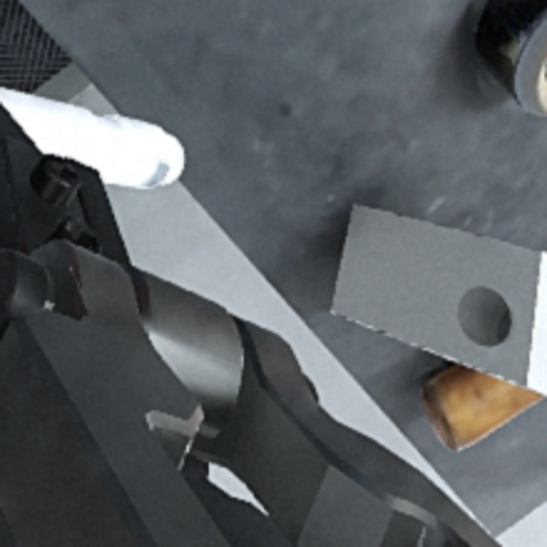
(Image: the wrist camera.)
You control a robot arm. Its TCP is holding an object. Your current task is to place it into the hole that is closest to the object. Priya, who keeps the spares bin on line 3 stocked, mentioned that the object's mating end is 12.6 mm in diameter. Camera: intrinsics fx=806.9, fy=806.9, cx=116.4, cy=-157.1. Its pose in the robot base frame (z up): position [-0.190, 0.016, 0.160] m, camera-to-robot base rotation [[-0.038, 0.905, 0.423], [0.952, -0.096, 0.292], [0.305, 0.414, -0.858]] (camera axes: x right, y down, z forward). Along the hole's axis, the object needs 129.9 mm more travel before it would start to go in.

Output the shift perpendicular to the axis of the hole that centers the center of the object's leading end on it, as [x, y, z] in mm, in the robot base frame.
[-1.9, 1.7, 4.4]
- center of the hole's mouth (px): [484, 316]
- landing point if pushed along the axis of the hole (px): [466, 308]
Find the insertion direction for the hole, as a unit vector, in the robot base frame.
[0.66, 0.75, 0.00]
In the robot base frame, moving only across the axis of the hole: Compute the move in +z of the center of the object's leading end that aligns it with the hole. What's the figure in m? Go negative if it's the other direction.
+0.0044
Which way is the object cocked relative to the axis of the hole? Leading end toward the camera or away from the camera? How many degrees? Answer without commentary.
away, 11°
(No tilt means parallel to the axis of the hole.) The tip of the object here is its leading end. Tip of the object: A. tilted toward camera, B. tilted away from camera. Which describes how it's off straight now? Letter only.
B
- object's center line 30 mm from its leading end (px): [72, 141]
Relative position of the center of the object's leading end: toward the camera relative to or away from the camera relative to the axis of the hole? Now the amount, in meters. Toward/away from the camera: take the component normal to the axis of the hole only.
away, 0.0051 m
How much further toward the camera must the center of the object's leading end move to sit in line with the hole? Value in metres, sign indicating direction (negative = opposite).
+0.0051
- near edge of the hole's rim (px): [510, 329]
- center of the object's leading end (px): [168, 160]
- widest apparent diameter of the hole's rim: 63 px
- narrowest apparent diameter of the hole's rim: 52 px
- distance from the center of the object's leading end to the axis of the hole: 0.0051 m
